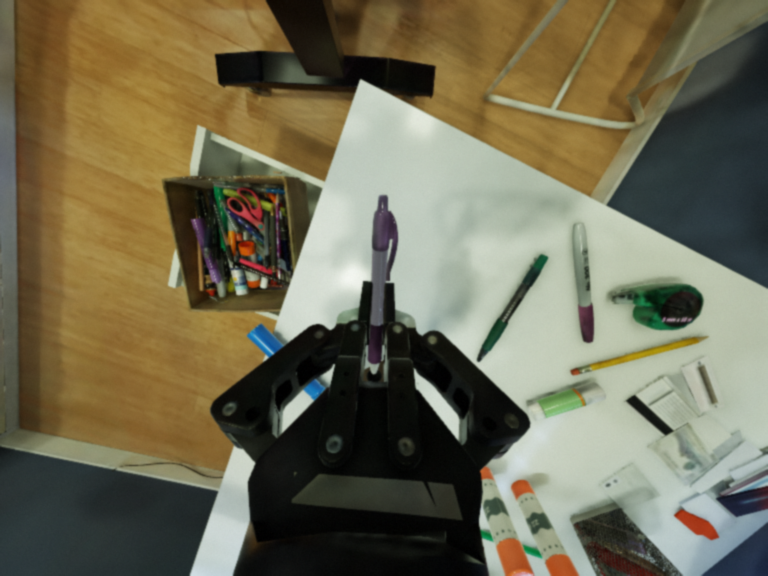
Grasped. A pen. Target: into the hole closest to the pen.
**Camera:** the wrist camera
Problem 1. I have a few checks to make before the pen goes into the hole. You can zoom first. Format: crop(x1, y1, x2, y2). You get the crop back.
crop(310, 320, 410, 420)
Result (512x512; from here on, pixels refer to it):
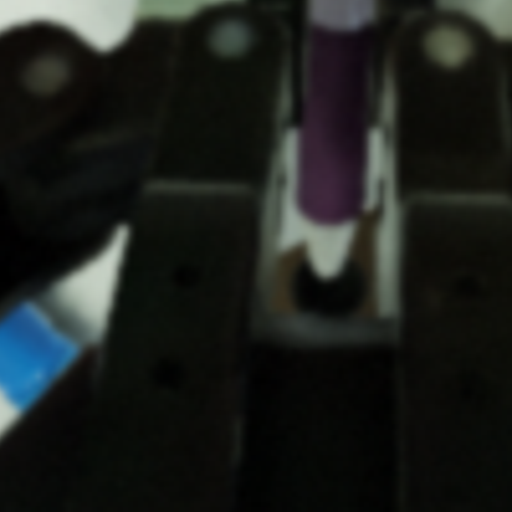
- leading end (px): (326, 268)
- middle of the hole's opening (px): (328, 286)
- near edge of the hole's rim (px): (327, 320)
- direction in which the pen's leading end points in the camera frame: [-0.06, 0.87, 0.49]
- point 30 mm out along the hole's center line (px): (332, 189)
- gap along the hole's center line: 15.1 mm
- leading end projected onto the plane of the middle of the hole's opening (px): (325, 314)
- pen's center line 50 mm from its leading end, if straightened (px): (334, 79)
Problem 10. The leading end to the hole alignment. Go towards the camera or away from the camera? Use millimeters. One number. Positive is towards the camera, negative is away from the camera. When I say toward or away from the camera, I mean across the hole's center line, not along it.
-5.2
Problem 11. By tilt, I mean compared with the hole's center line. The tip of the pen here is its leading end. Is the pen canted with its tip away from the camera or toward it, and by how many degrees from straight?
Tip toward the camera, 12°
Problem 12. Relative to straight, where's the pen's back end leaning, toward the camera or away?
It's leaning away from the camera.
